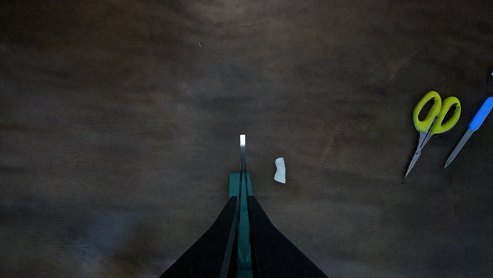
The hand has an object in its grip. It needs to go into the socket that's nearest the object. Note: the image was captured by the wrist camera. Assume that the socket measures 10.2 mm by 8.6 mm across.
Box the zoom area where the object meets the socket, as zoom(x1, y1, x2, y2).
zoom(190, 178, 290, 278)
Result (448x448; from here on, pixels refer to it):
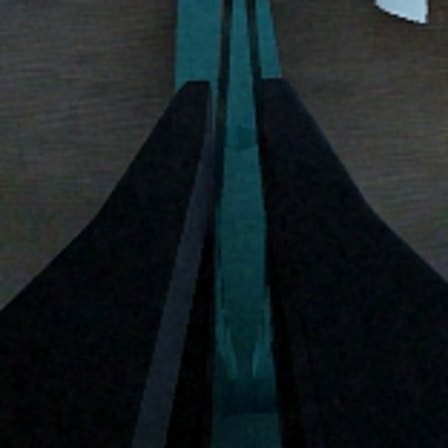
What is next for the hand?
Swing the object's back end 7° farther from the camera, pivoting on its leading end. Shift the object 2 mm right and 4 mm farther from the camera. Then guide it straight in.
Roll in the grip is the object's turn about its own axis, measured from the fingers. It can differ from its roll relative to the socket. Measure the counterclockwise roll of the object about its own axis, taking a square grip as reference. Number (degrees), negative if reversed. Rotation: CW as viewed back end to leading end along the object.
1
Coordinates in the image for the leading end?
[244, 369]
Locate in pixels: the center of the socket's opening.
[257, 385]
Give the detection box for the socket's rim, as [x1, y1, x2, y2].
[219, 357, 296, 415]
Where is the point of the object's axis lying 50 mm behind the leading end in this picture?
[238, 67]
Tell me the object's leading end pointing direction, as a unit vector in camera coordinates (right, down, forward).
[0.01, 0.91, 0.42]
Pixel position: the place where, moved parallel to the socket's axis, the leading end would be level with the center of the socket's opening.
[245, 412]
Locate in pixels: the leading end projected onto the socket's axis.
[257, 343]
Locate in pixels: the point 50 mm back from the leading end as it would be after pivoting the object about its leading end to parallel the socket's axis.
[242, 36]
